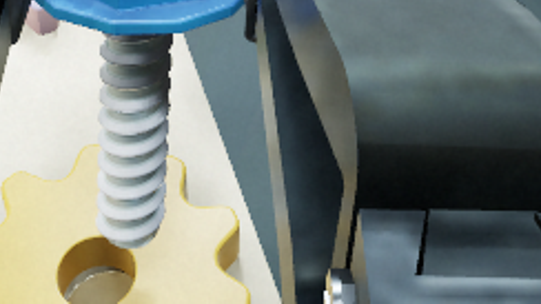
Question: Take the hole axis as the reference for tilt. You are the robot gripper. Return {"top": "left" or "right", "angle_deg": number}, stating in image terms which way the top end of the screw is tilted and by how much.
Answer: {"top": "right", "angle_deg": 7.3}
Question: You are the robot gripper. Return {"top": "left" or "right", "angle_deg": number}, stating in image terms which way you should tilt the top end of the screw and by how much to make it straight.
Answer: {"top": "left", "angle_deg": 7.3}
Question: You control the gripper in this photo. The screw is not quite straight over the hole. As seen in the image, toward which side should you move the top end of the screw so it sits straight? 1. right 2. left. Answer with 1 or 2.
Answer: 2
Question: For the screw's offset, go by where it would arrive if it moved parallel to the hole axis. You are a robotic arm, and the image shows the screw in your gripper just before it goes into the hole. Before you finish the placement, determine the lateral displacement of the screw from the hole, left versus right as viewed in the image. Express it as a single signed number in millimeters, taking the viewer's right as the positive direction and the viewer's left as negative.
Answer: +7 mm
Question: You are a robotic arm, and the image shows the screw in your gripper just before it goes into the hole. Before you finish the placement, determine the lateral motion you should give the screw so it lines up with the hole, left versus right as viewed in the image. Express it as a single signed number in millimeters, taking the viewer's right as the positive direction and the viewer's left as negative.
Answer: -7 mm
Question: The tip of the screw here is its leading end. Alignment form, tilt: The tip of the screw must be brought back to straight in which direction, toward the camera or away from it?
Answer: The tip must be brought back 14.8° away from the camera.
